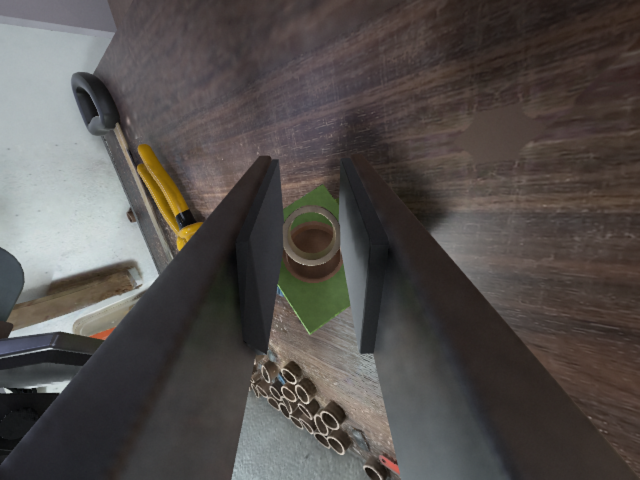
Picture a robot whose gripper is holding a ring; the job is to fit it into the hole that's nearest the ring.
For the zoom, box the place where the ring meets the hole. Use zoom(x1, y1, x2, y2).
zoom(260, 200, 390, 330)
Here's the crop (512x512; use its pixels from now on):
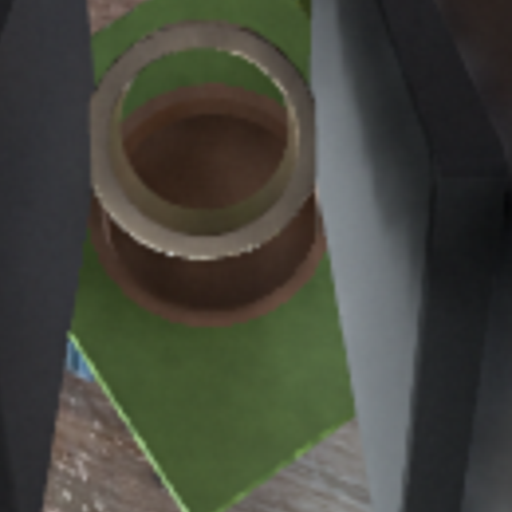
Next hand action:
Swing the ring's tail end 24 degrees up in the image, pivoting on its leading end. Then slide it straight in.
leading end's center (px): [204, 126]
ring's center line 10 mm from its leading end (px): [203, 141]
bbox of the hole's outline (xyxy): [101, 97, 320, 311]
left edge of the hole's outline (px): [101, 202]
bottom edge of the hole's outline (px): [210, 312]
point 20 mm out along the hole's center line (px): [204, 157]
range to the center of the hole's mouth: 12.9 cm
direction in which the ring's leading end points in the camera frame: [-0.02, -0.15, 0.99]
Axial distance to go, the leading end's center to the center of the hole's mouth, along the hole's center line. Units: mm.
Unclear from nearly end-on: roughly 20 to 34 mm. A look from the side would settle it.
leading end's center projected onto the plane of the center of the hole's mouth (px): [212, 188]
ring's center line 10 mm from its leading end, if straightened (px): [200, 93]
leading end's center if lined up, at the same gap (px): [202, 142]
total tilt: 24 degrees
